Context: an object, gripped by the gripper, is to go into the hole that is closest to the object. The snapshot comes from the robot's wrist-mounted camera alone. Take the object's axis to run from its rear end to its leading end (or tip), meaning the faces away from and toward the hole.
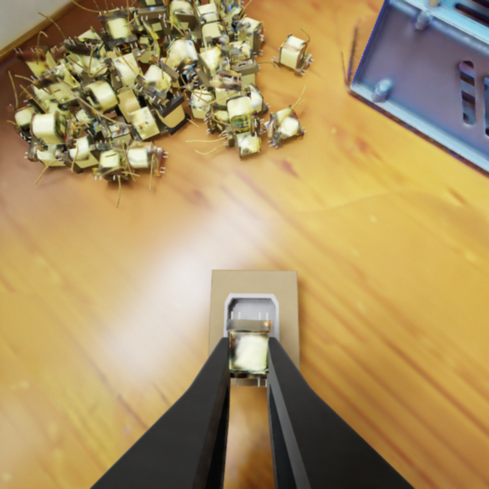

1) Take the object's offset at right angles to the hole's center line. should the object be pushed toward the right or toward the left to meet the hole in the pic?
toward the right
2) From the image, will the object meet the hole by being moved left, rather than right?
No
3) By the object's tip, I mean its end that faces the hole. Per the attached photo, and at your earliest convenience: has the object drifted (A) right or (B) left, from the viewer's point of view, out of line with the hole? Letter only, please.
B
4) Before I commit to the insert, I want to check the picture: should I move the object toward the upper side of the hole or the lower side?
Move it toward the upper side in the picture.
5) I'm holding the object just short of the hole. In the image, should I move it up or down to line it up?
up
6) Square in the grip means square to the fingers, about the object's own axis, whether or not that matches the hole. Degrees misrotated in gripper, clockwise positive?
+1.5°
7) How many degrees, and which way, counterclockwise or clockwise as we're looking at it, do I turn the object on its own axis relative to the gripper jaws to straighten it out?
1.5 degrees counterclockwise
